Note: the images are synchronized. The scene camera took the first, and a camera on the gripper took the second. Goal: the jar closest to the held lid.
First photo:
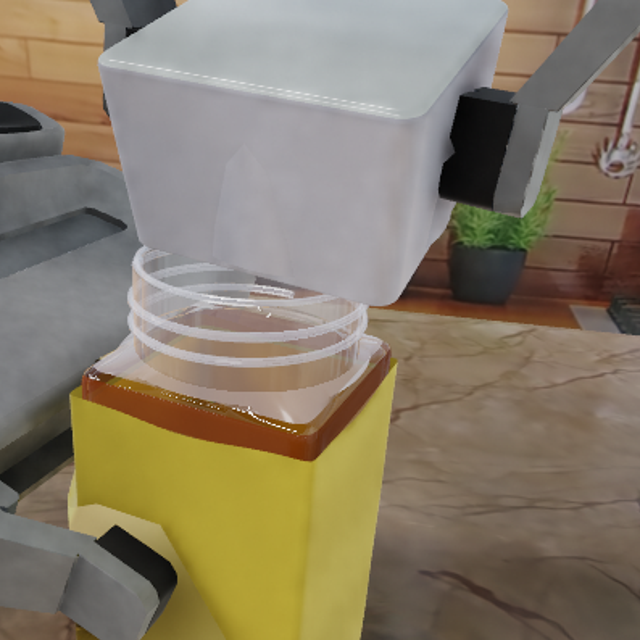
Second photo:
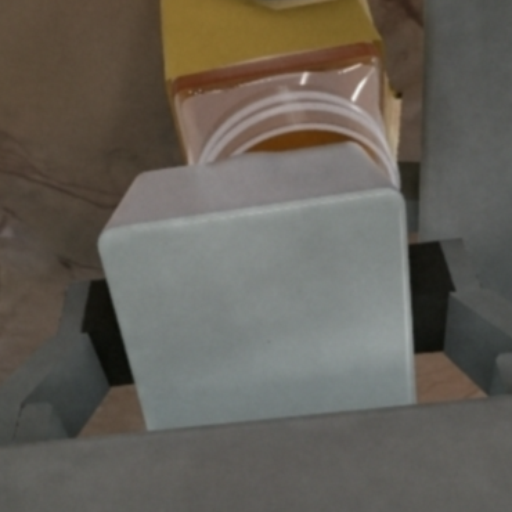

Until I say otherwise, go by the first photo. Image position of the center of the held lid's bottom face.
(311, 207)

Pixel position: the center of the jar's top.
(250, 260)

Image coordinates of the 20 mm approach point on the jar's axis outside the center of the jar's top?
(255, 161)

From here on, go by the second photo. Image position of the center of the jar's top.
(301, 211)

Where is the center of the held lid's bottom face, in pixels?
(262, 261)

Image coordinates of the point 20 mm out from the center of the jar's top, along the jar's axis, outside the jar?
(316, 267)

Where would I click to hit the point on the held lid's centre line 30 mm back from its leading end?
(267, 328)

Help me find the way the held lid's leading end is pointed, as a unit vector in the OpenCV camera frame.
[-0.03, -0.46, 0.89]

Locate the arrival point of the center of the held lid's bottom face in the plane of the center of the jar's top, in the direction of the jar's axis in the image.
(256, 228)

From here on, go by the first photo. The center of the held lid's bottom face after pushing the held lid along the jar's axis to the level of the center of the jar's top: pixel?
(306, 267)

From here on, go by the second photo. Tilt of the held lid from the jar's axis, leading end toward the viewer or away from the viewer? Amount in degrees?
Away, 16.6°

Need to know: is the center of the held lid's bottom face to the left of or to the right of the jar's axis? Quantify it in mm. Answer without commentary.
Left, 11.5 mm

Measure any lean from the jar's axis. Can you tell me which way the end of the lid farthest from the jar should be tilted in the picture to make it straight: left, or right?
Right

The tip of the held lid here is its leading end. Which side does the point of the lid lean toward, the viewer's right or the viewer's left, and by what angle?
The viewer's right, 1.9°

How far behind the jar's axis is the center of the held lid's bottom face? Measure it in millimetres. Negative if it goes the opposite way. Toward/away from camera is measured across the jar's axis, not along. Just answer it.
1.9

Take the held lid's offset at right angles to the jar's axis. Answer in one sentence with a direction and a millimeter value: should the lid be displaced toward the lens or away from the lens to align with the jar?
It should be displaced 1.9 mm toward the lens.

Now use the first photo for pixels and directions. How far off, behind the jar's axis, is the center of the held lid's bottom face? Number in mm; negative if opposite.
-2.1

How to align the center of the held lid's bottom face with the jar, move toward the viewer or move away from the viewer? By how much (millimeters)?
Away, 2.1 mm
